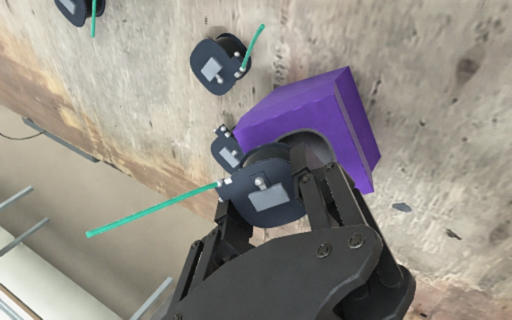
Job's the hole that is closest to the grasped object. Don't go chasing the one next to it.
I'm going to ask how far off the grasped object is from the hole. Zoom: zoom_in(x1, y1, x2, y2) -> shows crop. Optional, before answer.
zoom_in(200, 80, 400, 280)
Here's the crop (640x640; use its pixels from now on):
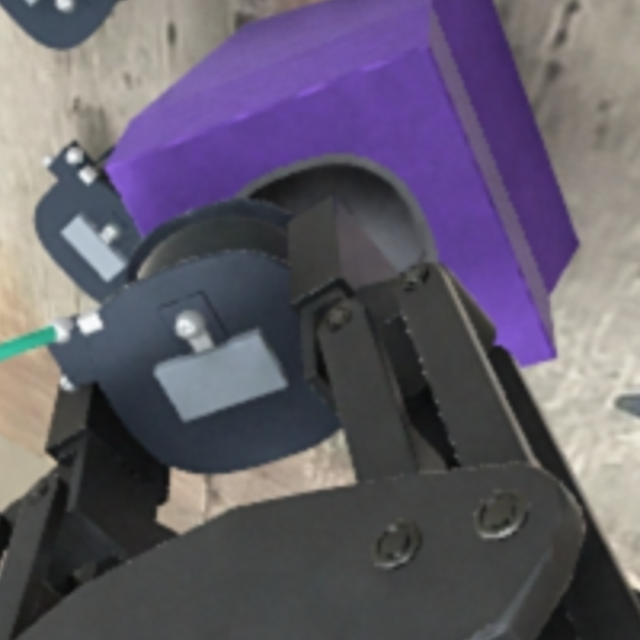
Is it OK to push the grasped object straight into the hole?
Not yet. Swing the grasped object's tail end 4° left, pivoting on its leading end. Move the grasped object 13.5 mm right and 2.2 mm to the far side. Then slide it straight in.
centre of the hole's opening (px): (327, 252)
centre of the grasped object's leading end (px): (233, 291)
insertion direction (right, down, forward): [0.19, -0.50, 0.84]
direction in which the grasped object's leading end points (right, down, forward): [0.12, -0.49, 0.86]
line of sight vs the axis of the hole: 30°
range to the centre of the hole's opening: 20.3 cm
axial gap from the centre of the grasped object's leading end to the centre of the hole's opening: 22.1 mm
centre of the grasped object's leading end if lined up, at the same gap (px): (315, 323)
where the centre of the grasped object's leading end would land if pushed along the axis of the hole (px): (253, 224)
